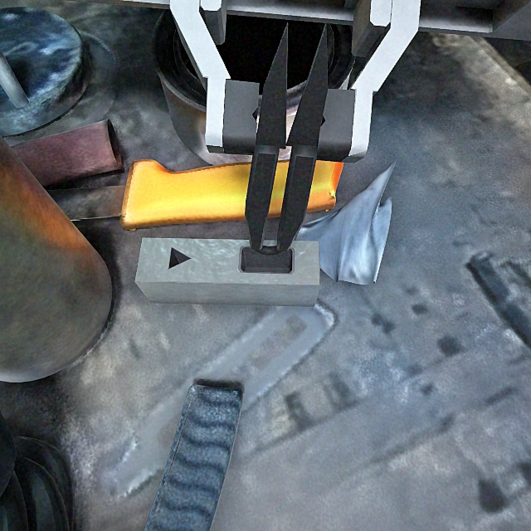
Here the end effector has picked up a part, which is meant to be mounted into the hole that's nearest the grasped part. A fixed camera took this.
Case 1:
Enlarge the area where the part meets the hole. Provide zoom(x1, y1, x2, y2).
zoom(170, 120, 340, 290)
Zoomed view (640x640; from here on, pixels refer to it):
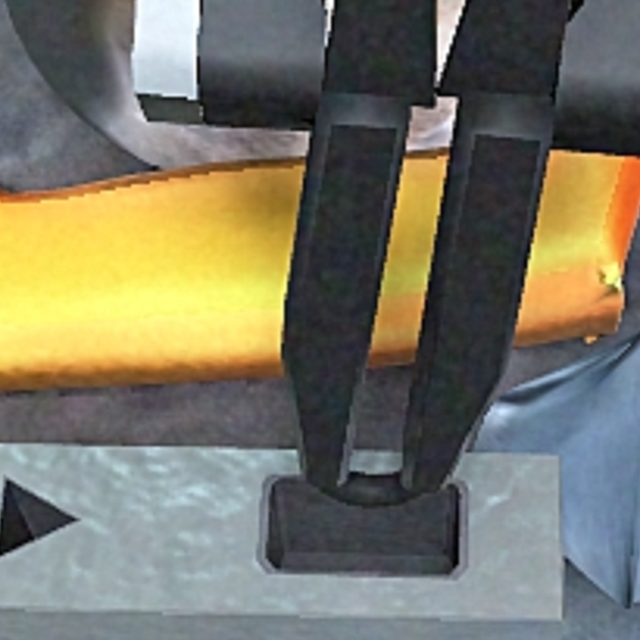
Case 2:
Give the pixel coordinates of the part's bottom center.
(368, 498)
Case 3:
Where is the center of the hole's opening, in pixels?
(363, 525)
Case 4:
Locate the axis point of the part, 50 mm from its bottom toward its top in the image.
(411, 243)
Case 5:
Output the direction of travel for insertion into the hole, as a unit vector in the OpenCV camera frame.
[0.01, 0.42, 0.91]
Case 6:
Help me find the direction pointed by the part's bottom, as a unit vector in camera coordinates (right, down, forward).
[-0.07, 0.42, 0.90]
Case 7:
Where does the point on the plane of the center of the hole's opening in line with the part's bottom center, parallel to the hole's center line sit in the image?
(368, 509)
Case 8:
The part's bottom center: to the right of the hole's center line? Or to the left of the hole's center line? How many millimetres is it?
right, 0.6 mm
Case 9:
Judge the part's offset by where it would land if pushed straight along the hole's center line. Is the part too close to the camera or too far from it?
Too far
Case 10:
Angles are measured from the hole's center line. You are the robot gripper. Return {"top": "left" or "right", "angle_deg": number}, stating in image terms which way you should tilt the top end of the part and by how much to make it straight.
{"top": "left", "angle_deg": 4.9}
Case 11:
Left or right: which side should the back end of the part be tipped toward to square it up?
Left
